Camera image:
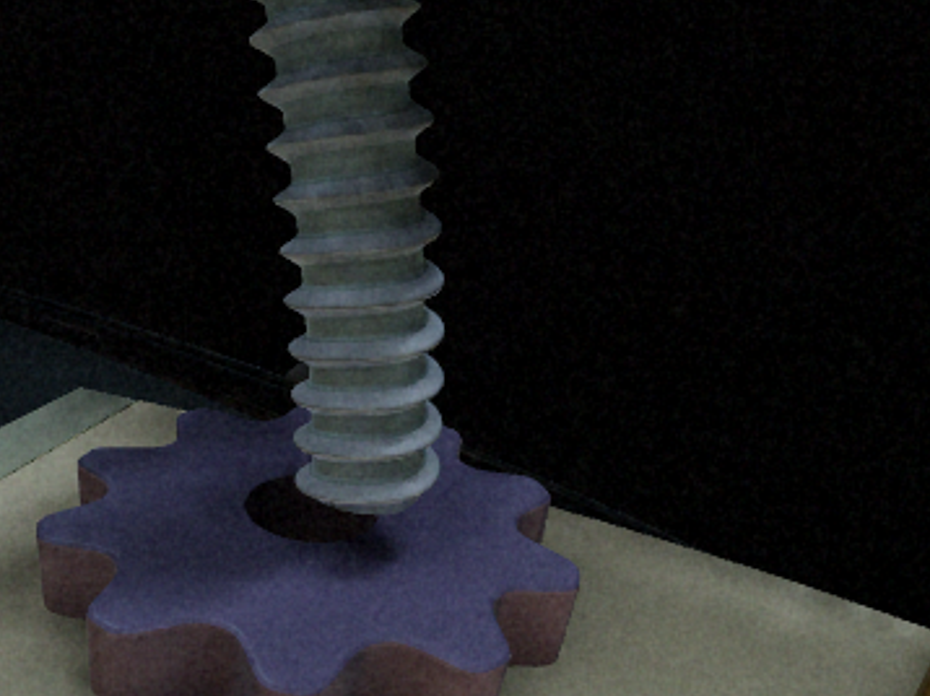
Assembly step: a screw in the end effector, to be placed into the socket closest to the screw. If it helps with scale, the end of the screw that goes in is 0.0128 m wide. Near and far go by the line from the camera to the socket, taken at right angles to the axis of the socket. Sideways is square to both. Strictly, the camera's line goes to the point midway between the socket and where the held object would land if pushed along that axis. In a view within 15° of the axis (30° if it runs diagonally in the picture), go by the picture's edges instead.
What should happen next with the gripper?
Tilt the screw's top 4° to the right and 3° further from the camera, pivoting on its leading end. Shift the screw 4.2 mm to the left and 7.2 mm further from the camera. Then slide it straight in.
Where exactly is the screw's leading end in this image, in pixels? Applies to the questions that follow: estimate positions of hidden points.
[358, 491]
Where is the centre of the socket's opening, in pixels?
[312, 505]
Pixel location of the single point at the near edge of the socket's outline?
[307, 541]
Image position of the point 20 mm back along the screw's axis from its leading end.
[352, 262]
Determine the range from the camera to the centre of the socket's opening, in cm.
8.2 cm
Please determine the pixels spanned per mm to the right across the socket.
10.0
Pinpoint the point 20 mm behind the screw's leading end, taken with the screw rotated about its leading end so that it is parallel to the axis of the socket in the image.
[370, 259]
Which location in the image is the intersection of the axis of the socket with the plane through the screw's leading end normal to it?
[316, 451]
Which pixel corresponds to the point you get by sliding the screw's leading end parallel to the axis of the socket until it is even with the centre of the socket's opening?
[351, 548]
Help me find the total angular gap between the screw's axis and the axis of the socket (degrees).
5
